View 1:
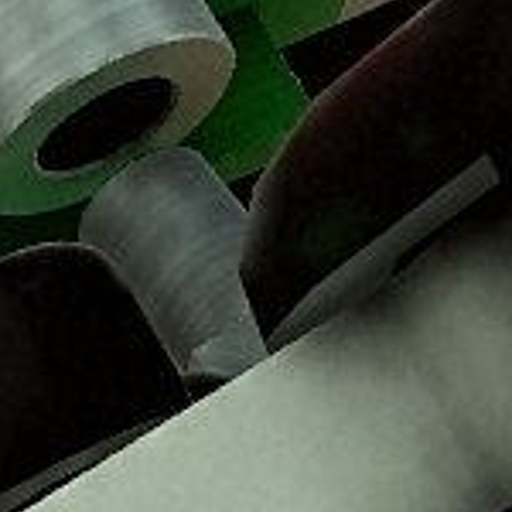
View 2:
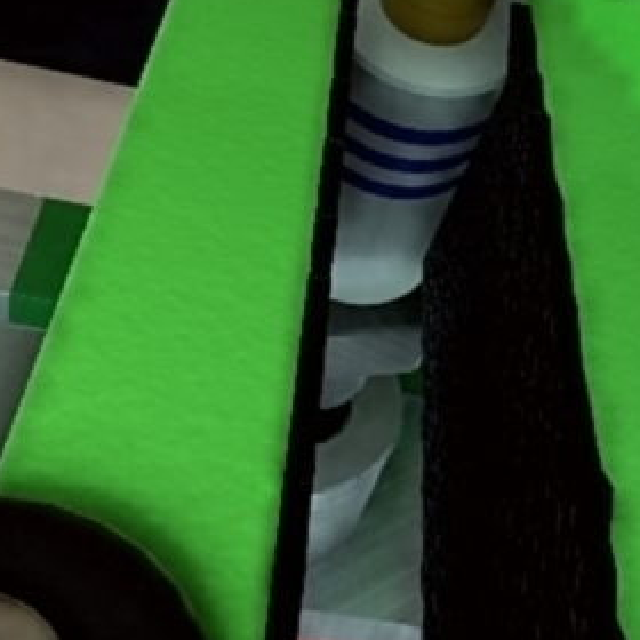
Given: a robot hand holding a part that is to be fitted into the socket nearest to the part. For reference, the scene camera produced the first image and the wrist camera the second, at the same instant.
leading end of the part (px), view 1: (139, 198)
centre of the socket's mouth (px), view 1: (106, 127)
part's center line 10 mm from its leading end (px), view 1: (221, 301)
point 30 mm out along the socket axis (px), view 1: (328, 500)
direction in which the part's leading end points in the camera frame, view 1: [-0.52, -0.70, 0.49]
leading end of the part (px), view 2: (315, 356)
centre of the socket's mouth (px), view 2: (298, 391)
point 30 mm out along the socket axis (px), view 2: (370, 174)
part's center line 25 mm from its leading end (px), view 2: (358, 227)
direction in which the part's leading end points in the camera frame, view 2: [-0.19, 0.55, 0.82]
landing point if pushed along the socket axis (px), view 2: (303, 390)
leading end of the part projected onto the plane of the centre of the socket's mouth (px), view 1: (99, 131)
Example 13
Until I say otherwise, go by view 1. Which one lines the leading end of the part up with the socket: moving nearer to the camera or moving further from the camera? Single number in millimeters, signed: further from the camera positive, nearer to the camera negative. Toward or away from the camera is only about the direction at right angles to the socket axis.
0
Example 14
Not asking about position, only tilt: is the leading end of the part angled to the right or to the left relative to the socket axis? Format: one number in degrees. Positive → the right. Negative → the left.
-7
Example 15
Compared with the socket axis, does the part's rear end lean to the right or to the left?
right
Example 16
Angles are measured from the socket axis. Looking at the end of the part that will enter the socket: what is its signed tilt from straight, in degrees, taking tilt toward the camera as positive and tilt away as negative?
-11°
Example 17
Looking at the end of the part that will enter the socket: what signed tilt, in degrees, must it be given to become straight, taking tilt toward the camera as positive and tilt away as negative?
11°
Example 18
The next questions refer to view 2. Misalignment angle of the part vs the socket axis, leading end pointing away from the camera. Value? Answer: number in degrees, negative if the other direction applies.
+13
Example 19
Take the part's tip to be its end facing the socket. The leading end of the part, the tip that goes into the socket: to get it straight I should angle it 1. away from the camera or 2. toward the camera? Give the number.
2
